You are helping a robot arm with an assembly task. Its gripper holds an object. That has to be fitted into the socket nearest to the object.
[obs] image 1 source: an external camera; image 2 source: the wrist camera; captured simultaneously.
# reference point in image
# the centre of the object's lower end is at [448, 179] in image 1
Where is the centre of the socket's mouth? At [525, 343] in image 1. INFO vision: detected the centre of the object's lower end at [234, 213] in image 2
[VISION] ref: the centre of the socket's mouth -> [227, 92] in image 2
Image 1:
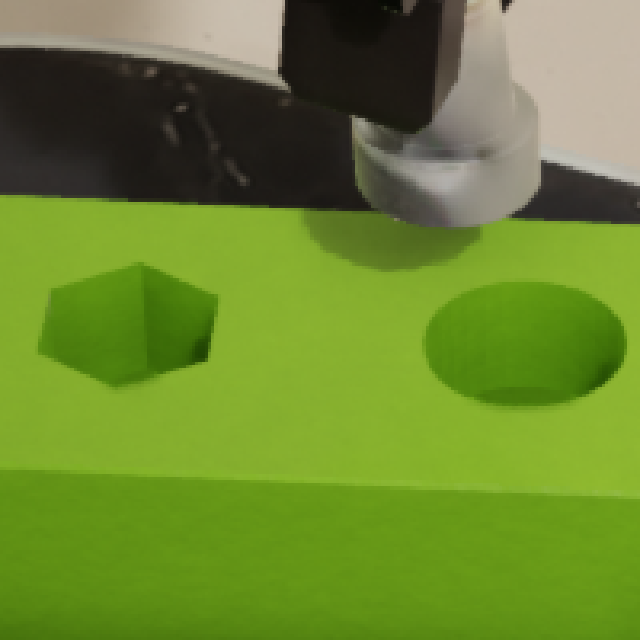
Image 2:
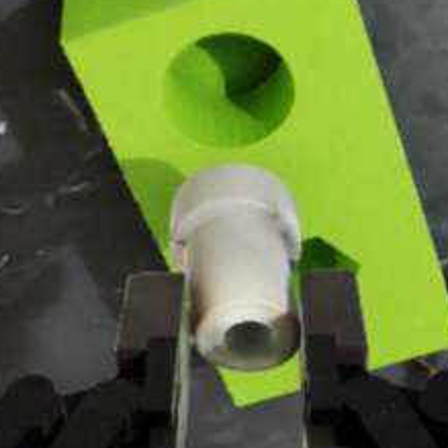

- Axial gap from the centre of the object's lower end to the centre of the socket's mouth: 20.8 mm
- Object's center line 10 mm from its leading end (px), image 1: [448, 104]
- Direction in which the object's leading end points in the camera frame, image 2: [0.01, -0.58, 0.81]
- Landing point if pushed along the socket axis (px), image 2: [226, 138]
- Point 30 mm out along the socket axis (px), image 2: [240, 202]
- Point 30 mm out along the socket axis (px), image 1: [523, 135]
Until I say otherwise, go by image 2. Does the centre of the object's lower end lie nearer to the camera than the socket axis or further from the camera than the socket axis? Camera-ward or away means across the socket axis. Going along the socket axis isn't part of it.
Further
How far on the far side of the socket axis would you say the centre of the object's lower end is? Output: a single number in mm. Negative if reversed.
9.2
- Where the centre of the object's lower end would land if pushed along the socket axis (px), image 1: [450, 321]
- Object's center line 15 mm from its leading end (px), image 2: [233, 277]
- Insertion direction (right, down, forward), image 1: [-0.04, 0.75, 0.66]
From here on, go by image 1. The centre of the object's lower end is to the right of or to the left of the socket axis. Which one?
Left
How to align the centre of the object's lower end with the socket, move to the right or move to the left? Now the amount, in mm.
8.4 mm right
